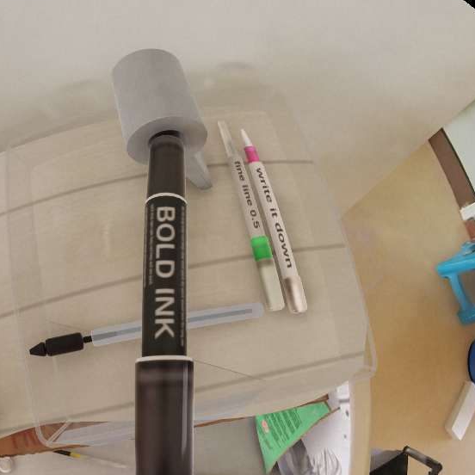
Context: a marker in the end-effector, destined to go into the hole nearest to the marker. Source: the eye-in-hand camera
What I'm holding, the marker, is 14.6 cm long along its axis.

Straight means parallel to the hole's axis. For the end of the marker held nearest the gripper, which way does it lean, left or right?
left

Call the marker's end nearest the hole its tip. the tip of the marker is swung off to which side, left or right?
right

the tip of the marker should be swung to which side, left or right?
left

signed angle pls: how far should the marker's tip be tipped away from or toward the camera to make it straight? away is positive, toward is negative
-5.3°

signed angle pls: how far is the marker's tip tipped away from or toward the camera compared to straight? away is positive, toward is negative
+5.3°

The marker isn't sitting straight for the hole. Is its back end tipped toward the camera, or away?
Toward

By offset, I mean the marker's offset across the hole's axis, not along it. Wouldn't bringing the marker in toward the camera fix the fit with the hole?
No

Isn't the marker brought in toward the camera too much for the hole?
Yes

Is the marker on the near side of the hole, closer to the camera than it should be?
Yes
